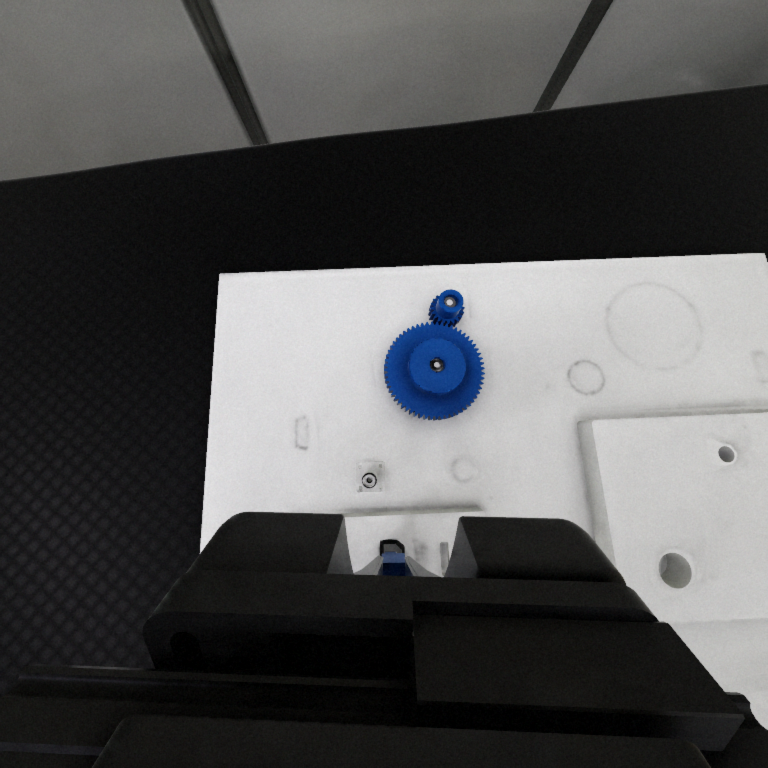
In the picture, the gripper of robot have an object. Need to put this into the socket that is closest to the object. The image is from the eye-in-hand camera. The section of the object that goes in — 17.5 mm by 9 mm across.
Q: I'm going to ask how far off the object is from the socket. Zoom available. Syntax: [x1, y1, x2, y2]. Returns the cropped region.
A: [340, 510, 440, 610]
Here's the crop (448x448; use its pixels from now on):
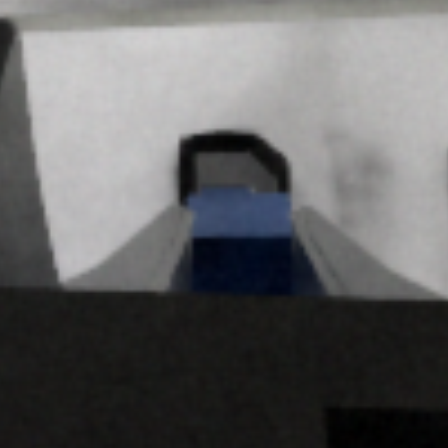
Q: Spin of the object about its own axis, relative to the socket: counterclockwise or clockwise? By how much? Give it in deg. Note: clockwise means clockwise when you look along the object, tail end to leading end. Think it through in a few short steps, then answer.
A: Across its leading end, its midline runs from [202, 266] to [277, 265]
Matched to the socket, that would run from [202, 267] to [277, 264]
So it's rolled about 1° clockwise
=> clockwise, 1°
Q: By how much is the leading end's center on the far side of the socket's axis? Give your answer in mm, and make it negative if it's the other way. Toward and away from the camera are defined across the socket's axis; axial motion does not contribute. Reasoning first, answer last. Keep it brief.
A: Leading end at [240, 265], socket at [238, 233]
Gap along the axis ≈ 4.2 mm
Pushed straight in, it lands at [238, 250]
Its miss has a component of 17.5 px away from the camera
Scale that way ≈ 8.9 px/mm
Offset = 17.5 / 8.9 = 2.0 mm
=> 2.0
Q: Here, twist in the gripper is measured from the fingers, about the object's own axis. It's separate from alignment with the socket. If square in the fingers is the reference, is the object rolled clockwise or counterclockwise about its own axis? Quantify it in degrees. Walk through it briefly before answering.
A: Across its leading end, its midline runs from [202, 266] to [277, 265]
Square in the fingers, that would run from [202, 264] to [277, 267]
So it's rolled about 2° counterclockwise
=> counterclockwise, 2°
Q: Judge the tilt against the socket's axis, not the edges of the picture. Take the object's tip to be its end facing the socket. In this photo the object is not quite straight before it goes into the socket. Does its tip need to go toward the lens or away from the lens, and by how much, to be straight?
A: Toward the lens, 5°
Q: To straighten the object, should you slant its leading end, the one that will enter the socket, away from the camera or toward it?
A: toward
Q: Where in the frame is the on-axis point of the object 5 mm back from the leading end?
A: [240, 280]
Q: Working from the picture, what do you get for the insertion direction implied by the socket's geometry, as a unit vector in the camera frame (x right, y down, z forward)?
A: [0.00, 0.18, 0.98]
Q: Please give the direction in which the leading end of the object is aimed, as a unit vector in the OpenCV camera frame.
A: [0.02, 0.27, 0.96]
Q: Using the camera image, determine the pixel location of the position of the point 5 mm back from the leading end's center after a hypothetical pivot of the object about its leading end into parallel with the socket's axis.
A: [241, 285]
